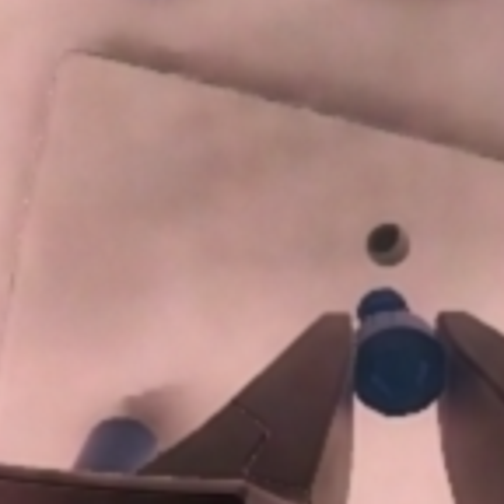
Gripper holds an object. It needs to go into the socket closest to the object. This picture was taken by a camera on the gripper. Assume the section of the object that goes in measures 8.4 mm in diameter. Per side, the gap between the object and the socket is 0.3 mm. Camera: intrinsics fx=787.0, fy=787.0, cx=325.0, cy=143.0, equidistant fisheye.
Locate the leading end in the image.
(382, 311)
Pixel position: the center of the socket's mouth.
(388, 245)
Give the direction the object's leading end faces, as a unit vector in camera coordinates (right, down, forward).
[-0.01, -0.08, 1.00]
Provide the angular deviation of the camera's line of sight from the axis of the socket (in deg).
14 degrees
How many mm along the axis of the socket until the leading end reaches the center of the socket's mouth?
Unclear from nearly end-on: roughly 27 to 44 mm. A look from the side would settle it.
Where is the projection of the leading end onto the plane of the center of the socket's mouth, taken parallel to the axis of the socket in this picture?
(358, 266)
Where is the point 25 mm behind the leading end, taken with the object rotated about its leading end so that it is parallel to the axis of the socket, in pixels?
(408, 360)
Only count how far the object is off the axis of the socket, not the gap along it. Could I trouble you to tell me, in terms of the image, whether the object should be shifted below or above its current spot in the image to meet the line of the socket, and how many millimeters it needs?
Above, 4.4 mm
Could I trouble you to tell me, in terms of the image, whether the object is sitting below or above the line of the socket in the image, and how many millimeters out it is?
Below, 4.4 mm
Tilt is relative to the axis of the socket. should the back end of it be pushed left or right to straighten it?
right
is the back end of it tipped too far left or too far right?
left
